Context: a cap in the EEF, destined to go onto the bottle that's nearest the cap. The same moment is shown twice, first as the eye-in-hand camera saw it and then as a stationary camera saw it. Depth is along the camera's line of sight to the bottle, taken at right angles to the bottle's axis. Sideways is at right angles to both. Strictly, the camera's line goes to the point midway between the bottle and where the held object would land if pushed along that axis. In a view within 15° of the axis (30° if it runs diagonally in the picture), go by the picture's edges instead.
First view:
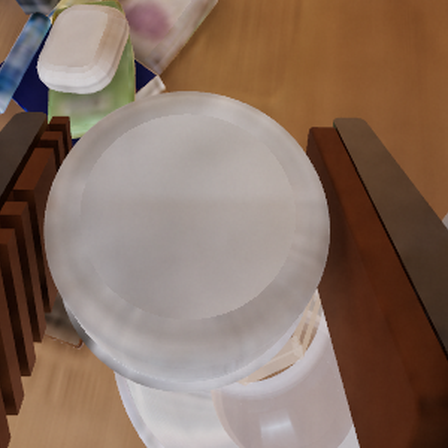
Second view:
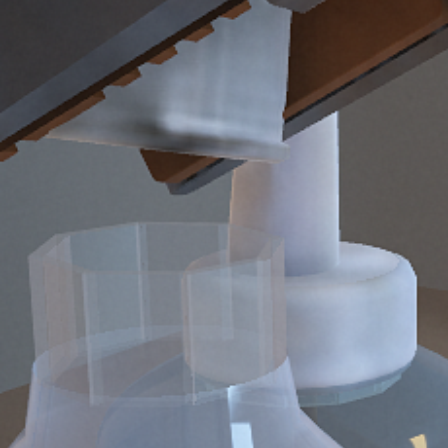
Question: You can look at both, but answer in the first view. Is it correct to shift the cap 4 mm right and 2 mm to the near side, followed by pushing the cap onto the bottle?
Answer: No. Swing the cap's upper end 10° left and 7° to the far side, pivoting on its bottom. Then make that move, and guide it straight on.

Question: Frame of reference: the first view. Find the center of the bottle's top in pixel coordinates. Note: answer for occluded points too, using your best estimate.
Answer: (232,279)

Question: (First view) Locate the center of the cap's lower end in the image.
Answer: (186,255)

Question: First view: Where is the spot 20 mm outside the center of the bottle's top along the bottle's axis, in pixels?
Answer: (208,231)

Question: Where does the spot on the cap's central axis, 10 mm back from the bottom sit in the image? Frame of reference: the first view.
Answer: (187,230)

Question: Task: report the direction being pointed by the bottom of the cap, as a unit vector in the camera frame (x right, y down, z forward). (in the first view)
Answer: [-0.03, 0.48, 0.88]

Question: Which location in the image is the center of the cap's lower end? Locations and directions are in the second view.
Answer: (127,145)

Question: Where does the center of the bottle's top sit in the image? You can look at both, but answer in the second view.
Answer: (161,246)

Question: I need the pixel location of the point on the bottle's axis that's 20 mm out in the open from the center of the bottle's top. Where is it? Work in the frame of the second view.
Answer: (151,50)

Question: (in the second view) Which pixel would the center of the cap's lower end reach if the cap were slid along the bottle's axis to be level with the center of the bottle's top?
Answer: (133,255)

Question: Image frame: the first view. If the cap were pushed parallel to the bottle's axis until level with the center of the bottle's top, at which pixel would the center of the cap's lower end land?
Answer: (202,278)

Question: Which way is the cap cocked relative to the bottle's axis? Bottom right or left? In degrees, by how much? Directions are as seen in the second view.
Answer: 8° left

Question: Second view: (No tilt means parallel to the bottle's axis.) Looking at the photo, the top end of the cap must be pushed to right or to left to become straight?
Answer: left

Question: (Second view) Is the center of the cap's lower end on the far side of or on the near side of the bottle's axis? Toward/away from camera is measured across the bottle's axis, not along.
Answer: near side

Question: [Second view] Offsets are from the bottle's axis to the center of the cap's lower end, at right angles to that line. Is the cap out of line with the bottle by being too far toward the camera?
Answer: Yes
